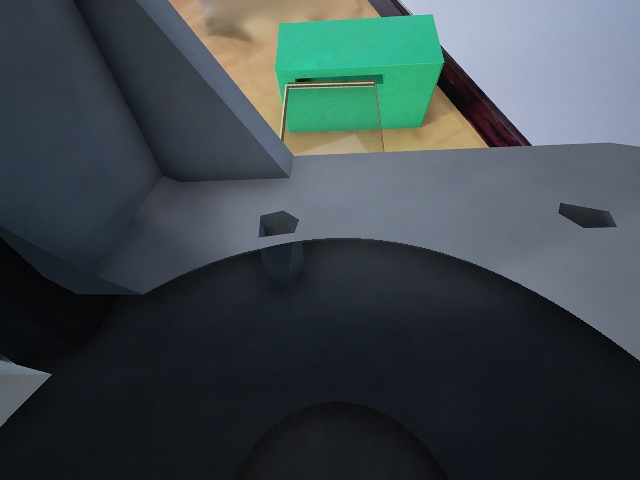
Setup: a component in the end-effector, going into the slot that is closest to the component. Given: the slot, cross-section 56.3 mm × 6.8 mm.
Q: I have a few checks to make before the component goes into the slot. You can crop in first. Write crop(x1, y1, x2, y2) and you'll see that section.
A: crop(170, 0, 390, 220)
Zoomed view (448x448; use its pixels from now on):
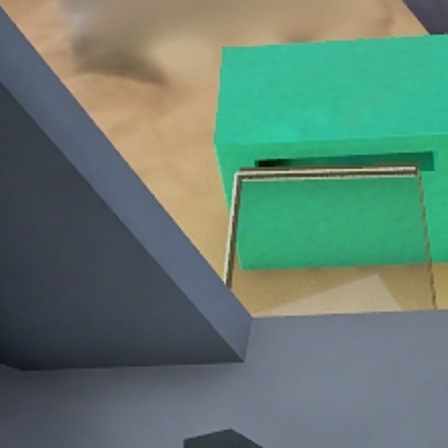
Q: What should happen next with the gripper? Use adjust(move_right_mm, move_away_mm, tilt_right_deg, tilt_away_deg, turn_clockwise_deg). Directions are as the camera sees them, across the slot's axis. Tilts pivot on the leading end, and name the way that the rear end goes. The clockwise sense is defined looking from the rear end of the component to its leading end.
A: adjust(5.3, 13.1, 0, 3, 0)
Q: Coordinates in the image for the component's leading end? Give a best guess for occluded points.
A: [327, 167]
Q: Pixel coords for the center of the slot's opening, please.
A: [345, 165]
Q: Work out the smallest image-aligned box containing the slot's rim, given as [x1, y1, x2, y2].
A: [254, 150, 438, 179]
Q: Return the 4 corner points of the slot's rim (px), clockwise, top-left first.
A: [254, 160], [438, 150], [434, 170], [257, 179]
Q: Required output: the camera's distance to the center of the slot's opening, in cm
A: 20.9 cm
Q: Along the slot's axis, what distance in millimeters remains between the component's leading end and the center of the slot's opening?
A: 16.9 mm
